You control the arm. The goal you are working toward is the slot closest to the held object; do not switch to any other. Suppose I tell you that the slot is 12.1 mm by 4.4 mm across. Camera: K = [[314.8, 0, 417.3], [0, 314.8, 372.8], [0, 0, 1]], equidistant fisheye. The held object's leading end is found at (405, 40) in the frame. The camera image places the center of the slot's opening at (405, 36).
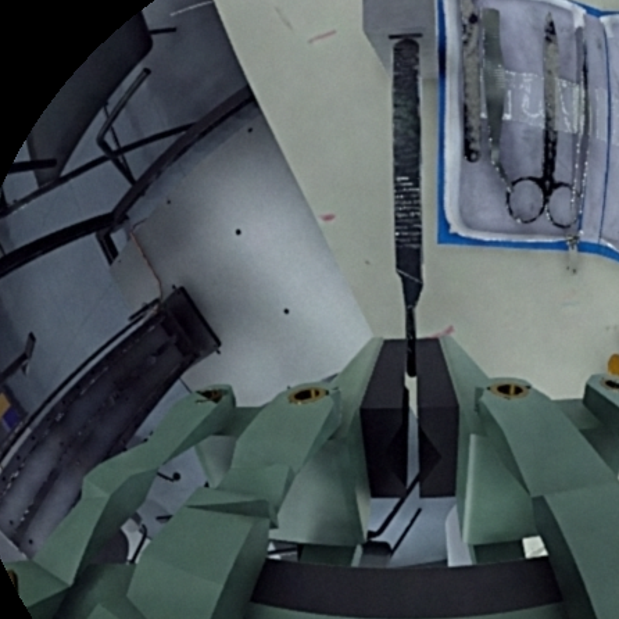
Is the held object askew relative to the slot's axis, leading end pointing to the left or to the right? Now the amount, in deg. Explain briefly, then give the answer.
Leading end at (405, 40)
50 mm back along its center line: (407, 146)
If it were straight, that would be at (410, 157)
The difference has a component of 1.9 px to the left
At about 2.98 px/mm, that's 1.9 / 2.98 = 0.6 mm
Its rear end leans asin(0.6 / 50) = 1° that way, so its leading end points to the right
Final answer: Right, 1°
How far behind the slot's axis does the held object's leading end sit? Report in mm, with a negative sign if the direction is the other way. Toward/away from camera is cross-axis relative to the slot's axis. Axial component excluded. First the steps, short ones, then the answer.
Leading end at (405, 40), slot at (405, 36)
Gap along the axis ≈ 0.7 mm
Pushed straight in, it lands at (405, 38)
Its miss has a component of 2.5 px away from the viewer
Scale that way ≈ 1.06 px/mm
Offset = 2.5 / 1.06 = 2.4 mm
Final answer: 2.4
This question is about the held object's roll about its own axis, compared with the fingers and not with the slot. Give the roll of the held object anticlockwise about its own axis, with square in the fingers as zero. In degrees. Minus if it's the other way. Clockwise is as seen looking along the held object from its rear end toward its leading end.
7
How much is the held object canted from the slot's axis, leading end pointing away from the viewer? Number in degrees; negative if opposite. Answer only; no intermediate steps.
18
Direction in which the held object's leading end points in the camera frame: [-0.02, -0.96, -0.28]
